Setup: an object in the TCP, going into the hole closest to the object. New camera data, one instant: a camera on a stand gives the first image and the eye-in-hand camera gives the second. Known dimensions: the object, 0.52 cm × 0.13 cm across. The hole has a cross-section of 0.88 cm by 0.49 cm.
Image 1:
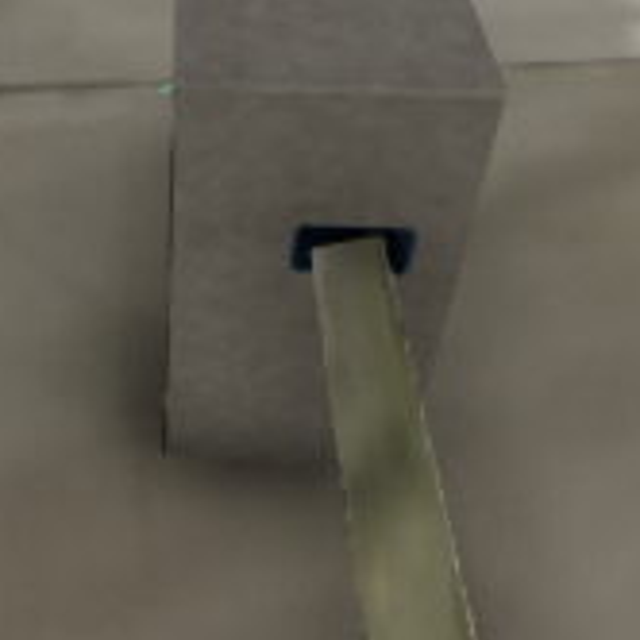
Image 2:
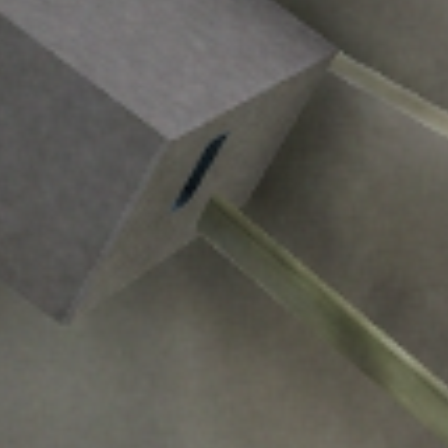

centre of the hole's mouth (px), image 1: (352, 250)
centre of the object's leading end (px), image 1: (347, 248)
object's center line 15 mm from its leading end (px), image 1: (376, 409)
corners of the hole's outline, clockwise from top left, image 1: (297, 225), (415, 229), (405, 274), (292, 270)
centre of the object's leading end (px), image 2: (205, 211)
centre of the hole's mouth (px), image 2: (199, 172)
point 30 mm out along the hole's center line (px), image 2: (439, 353)
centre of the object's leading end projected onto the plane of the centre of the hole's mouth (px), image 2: (178, 191)
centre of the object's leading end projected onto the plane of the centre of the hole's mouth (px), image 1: (342, 216)

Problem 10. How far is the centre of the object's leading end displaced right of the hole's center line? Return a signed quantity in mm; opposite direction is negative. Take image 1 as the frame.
0

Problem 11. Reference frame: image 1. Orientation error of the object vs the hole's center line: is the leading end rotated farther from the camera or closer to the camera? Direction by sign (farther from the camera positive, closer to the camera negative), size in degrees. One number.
5.7

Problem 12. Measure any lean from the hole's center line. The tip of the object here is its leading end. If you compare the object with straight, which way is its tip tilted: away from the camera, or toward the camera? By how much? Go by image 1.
Away from the camera, 5.7 degrees

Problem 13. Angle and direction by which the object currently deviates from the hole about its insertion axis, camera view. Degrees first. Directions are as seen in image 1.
18.0° counterclockwise

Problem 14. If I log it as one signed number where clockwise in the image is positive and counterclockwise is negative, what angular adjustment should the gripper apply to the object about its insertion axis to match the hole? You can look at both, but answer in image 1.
18.0°

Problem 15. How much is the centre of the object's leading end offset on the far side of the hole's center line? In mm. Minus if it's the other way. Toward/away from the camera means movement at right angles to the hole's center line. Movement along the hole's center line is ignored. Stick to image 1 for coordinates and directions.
-4

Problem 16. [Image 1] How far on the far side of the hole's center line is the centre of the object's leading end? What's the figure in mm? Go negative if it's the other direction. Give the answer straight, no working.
-4

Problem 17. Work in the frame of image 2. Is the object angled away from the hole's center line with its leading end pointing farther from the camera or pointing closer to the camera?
farther

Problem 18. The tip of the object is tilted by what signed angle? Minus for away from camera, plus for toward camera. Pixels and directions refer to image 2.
-4.8°
